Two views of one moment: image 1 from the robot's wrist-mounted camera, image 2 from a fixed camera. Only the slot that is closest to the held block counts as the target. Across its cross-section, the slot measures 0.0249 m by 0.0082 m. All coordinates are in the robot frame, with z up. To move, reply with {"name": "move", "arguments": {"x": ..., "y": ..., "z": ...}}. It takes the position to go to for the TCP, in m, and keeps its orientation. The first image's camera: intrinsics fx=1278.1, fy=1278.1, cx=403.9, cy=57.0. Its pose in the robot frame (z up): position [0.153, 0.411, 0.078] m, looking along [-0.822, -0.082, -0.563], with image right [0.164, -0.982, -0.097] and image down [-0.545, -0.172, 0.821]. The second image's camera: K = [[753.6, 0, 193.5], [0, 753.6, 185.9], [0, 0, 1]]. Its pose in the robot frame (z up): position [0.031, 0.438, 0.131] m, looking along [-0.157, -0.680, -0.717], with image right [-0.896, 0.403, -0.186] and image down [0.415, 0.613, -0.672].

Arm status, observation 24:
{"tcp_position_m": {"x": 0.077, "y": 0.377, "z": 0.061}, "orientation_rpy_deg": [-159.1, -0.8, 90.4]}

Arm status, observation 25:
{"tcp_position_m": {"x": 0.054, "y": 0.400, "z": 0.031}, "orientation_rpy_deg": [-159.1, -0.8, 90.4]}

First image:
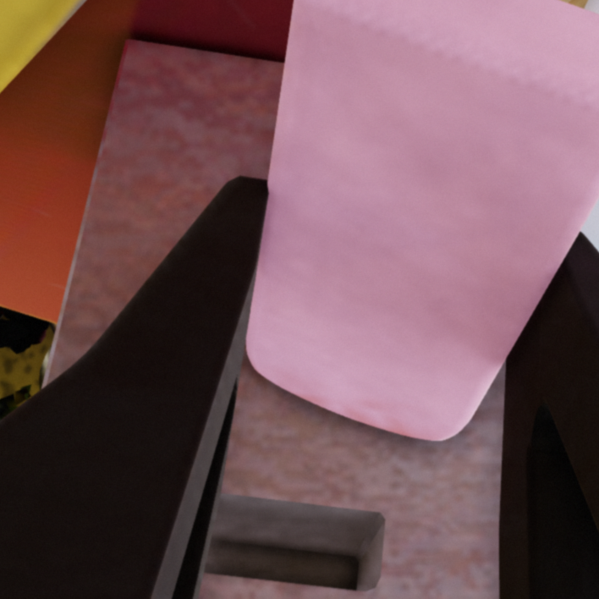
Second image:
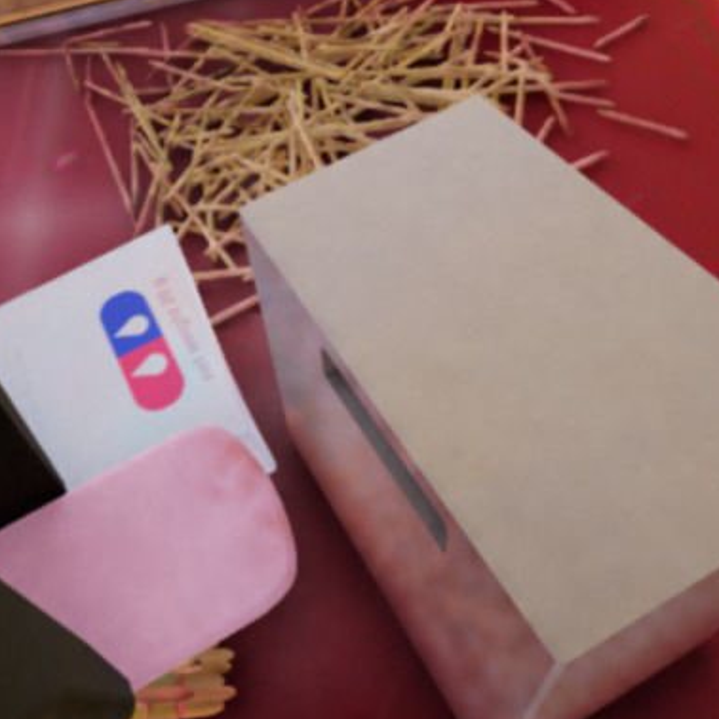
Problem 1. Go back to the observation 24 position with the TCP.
{"name": "move", "arguments": {"x": 0.077, "y": 0.377, "z": 0.061}}

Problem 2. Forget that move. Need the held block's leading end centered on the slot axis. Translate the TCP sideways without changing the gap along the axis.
{"name": "move", "arguments": {"x": 0.054, "y": 0.406, "z": 0.044}}
